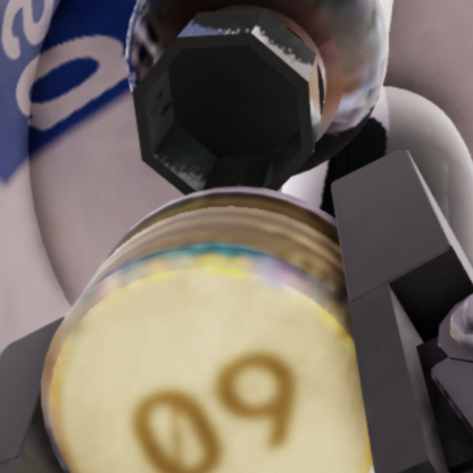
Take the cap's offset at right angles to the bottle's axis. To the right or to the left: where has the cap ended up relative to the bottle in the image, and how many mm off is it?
To the right, 9.2 mm
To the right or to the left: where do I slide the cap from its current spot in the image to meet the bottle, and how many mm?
To the left, 9.2 mm
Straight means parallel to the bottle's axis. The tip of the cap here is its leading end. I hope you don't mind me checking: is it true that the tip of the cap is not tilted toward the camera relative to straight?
Yes
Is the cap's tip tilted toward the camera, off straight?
No.
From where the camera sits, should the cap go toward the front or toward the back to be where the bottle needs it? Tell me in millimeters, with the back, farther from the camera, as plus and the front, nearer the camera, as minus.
-6.5 mm
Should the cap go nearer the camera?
Yes
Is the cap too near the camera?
No
